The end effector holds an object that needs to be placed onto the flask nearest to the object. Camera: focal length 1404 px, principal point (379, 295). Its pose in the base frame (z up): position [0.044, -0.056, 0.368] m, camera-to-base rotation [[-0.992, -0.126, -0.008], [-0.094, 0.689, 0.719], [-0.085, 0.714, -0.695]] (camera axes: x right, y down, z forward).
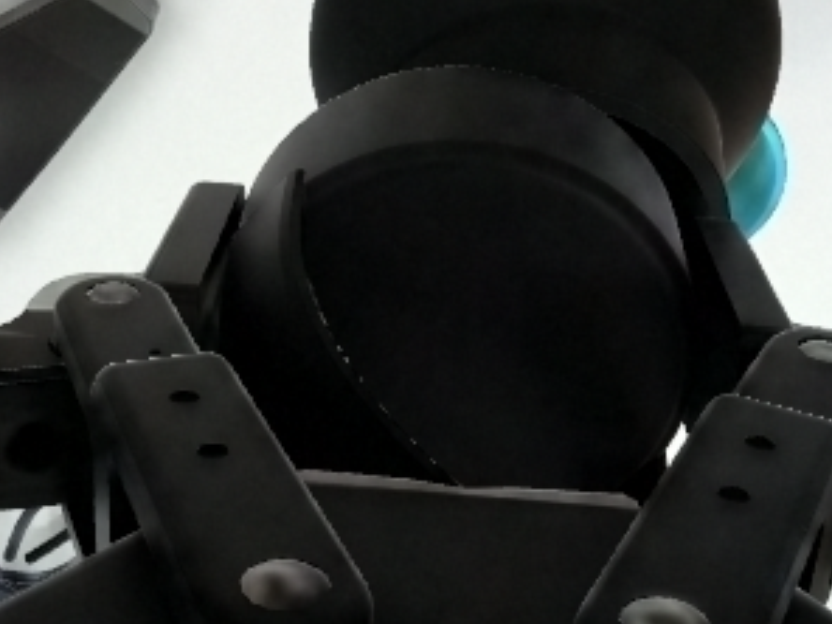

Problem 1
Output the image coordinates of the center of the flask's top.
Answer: (540, 237)

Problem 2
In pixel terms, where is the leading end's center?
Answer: (456, 269)

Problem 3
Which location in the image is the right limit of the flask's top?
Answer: (731, 243)

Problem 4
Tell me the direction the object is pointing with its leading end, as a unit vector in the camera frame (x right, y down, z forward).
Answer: [0.06, -0.53, 0.84]

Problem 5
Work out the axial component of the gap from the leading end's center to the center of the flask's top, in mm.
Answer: 7.9

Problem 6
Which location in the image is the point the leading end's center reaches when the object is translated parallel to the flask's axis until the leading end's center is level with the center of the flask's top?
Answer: (458, 229)

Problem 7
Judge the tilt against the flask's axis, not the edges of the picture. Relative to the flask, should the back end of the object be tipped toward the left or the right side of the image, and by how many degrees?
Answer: Toward the left side, 2 degrees

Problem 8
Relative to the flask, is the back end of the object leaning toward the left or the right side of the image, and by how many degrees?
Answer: Toward the right side, 2 degrees

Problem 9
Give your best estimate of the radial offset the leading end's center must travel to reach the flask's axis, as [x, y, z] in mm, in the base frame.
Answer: [-11.4, -0.5, 0.0]

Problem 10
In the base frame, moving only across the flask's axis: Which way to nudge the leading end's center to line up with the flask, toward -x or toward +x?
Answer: -x

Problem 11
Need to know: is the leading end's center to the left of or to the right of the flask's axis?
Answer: Left

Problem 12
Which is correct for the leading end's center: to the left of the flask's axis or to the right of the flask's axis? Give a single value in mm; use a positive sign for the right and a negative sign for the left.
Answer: -11.4

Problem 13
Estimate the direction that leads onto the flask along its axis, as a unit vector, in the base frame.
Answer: [0.00, 0.00, -1.00]

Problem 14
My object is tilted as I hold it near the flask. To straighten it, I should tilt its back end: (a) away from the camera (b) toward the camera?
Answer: a

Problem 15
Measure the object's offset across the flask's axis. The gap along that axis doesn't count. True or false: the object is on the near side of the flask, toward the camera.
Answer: True

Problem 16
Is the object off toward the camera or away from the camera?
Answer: toward the camera

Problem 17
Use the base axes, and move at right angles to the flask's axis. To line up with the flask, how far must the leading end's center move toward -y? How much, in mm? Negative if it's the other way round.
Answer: +0.5

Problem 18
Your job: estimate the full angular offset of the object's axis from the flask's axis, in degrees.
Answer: 14
